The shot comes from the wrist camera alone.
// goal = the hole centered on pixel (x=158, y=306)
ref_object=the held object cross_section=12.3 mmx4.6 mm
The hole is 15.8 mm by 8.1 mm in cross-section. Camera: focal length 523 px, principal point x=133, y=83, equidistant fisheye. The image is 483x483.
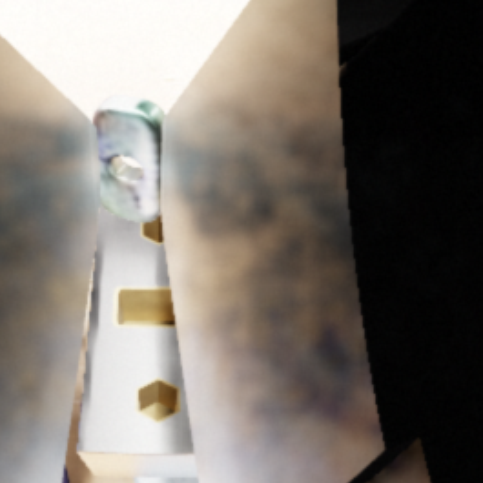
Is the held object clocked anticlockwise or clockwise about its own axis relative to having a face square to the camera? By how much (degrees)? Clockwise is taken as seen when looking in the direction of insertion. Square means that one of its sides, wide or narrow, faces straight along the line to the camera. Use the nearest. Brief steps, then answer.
Across its lower end, its midline runs from x=107, y=206 to x=157, y=219
Square to the camera, that would run from x=105, y=213 to x=159, y=212
So it's rolled about 22° clockwise
Answer: 22° clockwise

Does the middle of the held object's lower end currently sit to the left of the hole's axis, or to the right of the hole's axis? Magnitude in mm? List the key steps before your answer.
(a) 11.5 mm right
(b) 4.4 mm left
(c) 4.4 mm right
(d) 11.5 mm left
Lower end at x=132, y=213, hole at x=158, y=306
Gap along the axis ≈ 11.0 mm
Pushed straight in, it lands at x=134, y=244
Its miss has a component of 21.8 px to the left
Scale that way ≈ 4.98 px/mm
Offset = 21.8 / 4.98 = 4.4 mm
Answer: b

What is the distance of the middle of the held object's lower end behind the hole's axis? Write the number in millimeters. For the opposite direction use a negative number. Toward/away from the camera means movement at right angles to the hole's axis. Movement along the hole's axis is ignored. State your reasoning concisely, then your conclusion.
Lower end at x=132, y=213, hole at x=158, y=306
Gap along the axis ≈ 11.0 mm
Pushed straight in, it lands at x=134, y=244
Its miss has a component of 63.8 px away from the viewer
Scale that way ≈ 4.21 px/mm
Offset = 63.8 / 4.21 = 15.2 mm
Answer: 15.2

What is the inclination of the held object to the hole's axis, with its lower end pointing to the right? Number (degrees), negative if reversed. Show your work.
Lower end at x=132, y=213
20 mm back along its center line: x=129, y=129
If it were straight, that would be at x=127, y=140
The difference has a component of 2.4 px to the right
At about 5.93 px/mm, that's 2.4 / 5.93 = 0.4 mm
Its upper end leans asin(0.4 / 20) = 1° that way, so its lower end points to the left
Answer: -1

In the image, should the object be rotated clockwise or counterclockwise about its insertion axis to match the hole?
counterclockwise

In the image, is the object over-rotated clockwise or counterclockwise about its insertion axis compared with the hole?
clockwise

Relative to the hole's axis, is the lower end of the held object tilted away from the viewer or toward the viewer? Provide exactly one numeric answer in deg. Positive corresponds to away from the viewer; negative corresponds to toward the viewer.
-8

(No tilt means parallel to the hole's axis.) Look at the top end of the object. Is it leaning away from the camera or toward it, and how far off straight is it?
Away from the camera, 8 degrees

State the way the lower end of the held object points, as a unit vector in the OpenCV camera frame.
[0.02, 0.86, 0.51]

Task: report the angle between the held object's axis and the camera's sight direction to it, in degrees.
45

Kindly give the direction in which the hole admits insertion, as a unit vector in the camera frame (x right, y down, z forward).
[0.04, 0.78, 0.63]

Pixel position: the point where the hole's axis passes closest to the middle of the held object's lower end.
x=158, y=279

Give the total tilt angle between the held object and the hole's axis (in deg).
9
